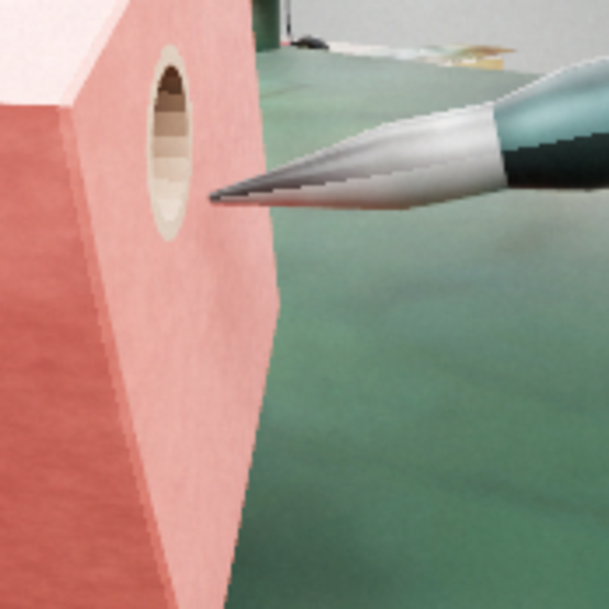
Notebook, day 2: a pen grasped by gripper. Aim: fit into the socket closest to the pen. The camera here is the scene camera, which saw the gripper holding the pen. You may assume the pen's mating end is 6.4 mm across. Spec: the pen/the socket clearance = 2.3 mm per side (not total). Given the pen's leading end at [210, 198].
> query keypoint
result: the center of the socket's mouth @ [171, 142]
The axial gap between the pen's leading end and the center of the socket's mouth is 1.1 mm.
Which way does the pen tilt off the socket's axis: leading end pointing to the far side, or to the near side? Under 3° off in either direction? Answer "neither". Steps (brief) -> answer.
If it were straight, the pen would be seen about 79° from end-on
It's seen about 73° from end-on
Its tail end leans 79 - 73 = 6° to the near side, so its leading end points to the far side
So: Far side
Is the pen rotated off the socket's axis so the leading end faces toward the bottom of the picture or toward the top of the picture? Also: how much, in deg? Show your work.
Leading end at [210, 198]
20 mm back along its center line: [467, 153]
If it were straight, that would be at [473, 198]
The difference has a component of 45.3 px toward the top of the picture
At about 13.18 px/mm, that's 45.3 / 13.18 = 3.4 mm
Its tail end leans asin(3.4 / 20) = 10° that way, so its leading end points toward the bottom of the picture
So: 10° down
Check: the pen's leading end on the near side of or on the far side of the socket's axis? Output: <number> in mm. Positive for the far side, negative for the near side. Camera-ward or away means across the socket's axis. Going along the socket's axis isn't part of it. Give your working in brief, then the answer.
Leading end at [210, 198], socket at [171, 142]
Gap along the axis ≈ 1.1 mm
Pushed straight in, it lands at [195, 197]
Its miss has a component of 24.9 px to the far side
Scale that way ≈ 2.96 px/mm
Offset = 24.9 / 2.96 = 8.4 mm
So: +8.4
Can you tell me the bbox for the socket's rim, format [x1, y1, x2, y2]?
[152, 64, 188, 220]
